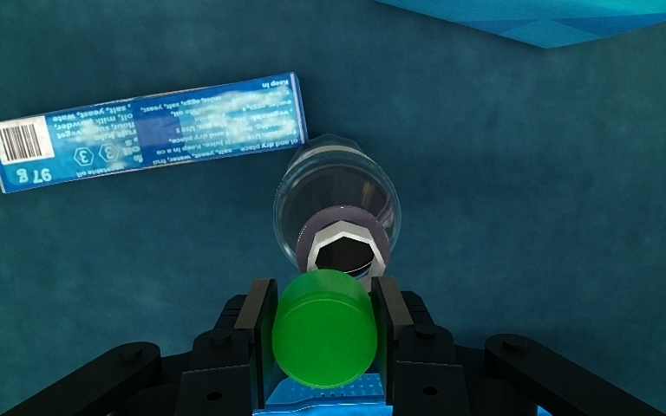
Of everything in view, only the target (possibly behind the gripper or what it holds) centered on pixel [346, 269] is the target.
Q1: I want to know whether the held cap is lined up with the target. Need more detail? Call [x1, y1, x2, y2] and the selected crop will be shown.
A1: [180, 136, 460, 416]
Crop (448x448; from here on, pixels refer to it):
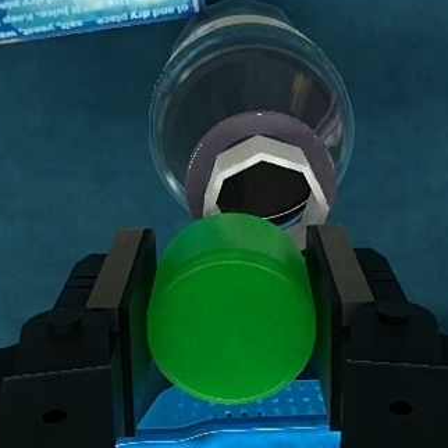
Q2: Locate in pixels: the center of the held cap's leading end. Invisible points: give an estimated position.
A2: (232, 284)
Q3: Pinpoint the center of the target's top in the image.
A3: (266, 213)
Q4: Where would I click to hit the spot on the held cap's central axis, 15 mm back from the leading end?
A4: (231, 321)
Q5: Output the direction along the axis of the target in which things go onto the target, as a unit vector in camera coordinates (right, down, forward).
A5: [-0.03, -0.20, 0.98]
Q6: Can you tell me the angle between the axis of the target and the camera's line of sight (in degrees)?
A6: 18.7°
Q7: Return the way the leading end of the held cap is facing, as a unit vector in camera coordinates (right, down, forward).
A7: [-0.01, -0.24, 0.97]
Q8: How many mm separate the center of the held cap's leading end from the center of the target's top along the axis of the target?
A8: 3 mm
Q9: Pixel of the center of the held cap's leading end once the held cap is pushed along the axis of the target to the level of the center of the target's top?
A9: (231, 278)
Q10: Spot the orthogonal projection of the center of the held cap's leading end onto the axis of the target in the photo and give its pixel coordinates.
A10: (267, 219)
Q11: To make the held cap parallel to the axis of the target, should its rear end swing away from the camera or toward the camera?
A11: toward
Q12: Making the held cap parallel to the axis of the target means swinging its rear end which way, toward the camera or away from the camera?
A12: toward
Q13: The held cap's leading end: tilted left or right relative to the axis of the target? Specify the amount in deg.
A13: right, 1.4°
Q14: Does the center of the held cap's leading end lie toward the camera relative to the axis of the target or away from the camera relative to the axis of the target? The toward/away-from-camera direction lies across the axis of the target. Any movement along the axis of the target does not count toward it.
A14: away
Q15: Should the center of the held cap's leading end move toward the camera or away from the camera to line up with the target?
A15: toward
